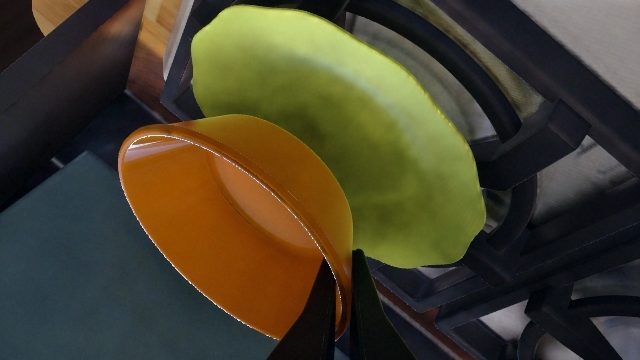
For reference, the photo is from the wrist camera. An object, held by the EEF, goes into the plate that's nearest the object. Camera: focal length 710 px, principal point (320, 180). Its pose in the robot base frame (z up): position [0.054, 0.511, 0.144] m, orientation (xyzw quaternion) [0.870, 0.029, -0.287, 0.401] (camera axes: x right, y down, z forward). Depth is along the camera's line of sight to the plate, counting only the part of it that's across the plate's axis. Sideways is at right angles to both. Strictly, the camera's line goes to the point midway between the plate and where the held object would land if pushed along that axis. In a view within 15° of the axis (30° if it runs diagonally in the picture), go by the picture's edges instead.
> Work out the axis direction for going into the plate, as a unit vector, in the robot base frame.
[0.00, 0.00, -1.00]

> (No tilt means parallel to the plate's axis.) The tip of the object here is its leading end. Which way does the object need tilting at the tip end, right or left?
Left

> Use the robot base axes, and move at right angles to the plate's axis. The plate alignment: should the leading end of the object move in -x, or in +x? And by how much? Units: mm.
+x, 10 mm

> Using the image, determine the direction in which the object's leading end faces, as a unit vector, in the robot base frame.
[0.01, -0.06, -1.00]

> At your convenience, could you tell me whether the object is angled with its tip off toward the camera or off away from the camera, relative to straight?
Away

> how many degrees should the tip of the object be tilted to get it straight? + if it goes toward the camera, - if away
+3°

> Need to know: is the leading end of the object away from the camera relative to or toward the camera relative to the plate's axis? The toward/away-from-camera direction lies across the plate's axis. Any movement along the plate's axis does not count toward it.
away

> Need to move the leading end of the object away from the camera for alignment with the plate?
no

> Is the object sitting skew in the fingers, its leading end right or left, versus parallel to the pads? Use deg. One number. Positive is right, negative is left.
30

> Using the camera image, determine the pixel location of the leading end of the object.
(279, 185)

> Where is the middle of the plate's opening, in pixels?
(321, 153)

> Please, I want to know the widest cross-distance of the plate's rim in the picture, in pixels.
273 px

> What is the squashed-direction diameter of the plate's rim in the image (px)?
150 px

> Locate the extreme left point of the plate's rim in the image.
(214, 67)

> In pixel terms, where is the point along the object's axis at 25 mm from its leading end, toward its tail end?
(229, 242)

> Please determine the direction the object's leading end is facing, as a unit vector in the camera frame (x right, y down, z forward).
[0.54, -0.63, 0.56]

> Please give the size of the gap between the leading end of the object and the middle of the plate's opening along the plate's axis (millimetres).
11 mm

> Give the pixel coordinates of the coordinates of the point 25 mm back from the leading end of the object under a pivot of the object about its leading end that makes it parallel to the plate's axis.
(230, 246)

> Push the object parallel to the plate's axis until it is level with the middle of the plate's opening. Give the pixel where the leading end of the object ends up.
(299, 161)
